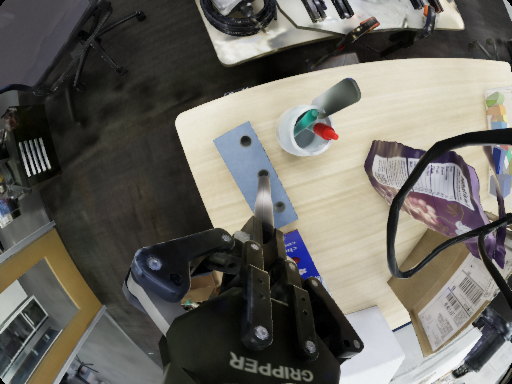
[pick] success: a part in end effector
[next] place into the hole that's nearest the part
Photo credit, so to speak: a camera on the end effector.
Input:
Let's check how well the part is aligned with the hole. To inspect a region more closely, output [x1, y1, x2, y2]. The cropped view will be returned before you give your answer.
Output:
[220, 150, 320, 250]
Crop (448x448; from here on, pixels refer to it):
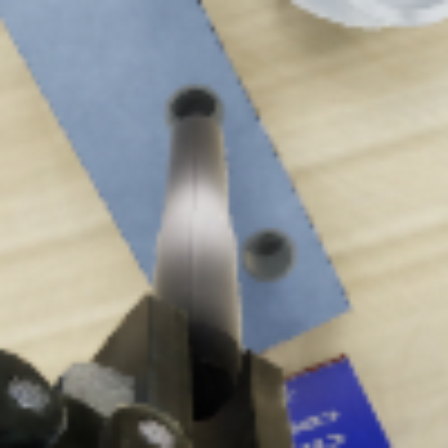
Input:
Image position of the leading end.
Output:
(196, 139)
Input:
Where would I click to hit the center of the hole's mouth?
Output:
(194, 113)
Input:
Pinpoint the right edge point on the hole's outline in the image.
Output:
(220, 113)
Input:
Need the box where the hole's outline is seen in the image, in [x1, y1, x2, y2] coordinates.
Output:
[169, 88, 220, 138]
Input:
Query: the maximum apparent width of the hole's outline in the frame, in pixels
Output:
51 px
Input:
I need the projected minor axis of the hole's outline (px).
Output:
49 px
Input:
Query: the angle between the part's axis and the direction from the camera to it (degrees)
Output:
20.6°
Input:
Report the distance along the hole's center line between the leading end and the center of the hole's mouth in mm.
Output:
Unclear when looking along the axis: about 24 to 55 mm. A look from the side would help.
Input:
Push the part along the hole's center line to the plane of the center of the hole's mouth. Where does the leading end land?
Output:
(194, 113)
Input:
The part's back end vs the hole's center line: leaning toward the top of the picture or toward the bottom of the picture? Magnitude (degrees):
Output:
down, 6.6°
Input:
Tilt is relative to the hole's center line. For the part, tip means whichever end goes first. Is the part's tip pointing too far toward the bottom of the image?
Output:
No
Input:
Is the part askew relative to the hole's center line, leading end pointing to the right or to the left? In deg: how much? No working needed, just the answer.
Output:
right, 1.6°
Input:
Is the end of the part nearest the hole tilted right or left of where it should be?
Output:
right
